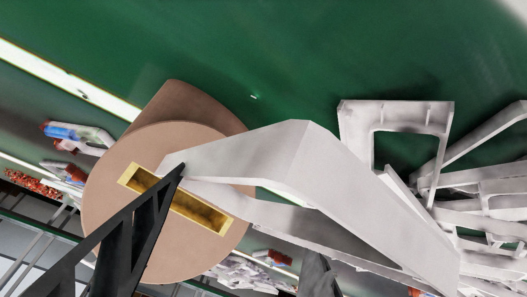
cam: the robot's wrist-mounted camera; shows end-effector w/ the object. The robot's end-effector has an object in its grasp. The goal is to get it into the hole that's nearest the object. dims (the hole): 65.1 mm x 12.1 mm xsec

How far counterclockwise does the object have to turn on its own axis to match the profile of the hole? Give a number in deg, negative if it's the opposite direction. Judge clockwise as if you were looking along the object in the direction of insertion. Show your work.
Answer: Across its leading end, its midline runs from [210, 205] to [220, 186]
Matched to the hole, that would run from [209, 205] to [220, 186]
So it's rolled about 1° counterclockwise
Answer: -1
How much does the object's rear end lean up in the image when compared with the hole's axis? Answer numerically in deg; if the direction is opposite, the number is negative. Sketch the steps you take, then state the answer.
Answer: Leading end at [215, 195]
50 mm back along its center line: [270, 206]
If it were straight, that would be at [256, 231]
The difference has a component of 21.4 px up in the image
At about 2.82 px/mm, that's 21.4 / 2.82 = 7.6 mm
Its rear end leans asin(7.6 / 50) = 9° that way, so its leading end points down in the image
Answer: 9
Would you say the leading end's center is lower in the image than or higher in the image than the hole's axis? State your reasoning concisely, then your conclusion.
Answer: Leading end at [215, 195], hole at [182, 202]
Gap along the axis ≈ 30.7 mm
Pushed straight in, it lands at [201, 183]
Its miss has a component of 16.5 px up in the image
Scale that way ≈ 1.57 px/mm
Offset = 16.5 / 1.57 = 10.5 mm
Answer: Higher
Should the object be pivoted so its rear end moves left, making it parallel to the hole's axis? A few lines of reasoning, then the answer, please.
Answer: Leading end at [215, 195]
50 mm back along its center line: [270, 206]
If it were straight, that would be at [256, 231]
The difference has a component of 14.9 px right
At about 2.61 px/mm, that's 14.9 / 2.61 = 5.7 mm
Its rear end leans asin(5.7 / 50) = 7° that way, so its leading end points left
Answer: Yes
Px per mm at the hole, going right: 1.7
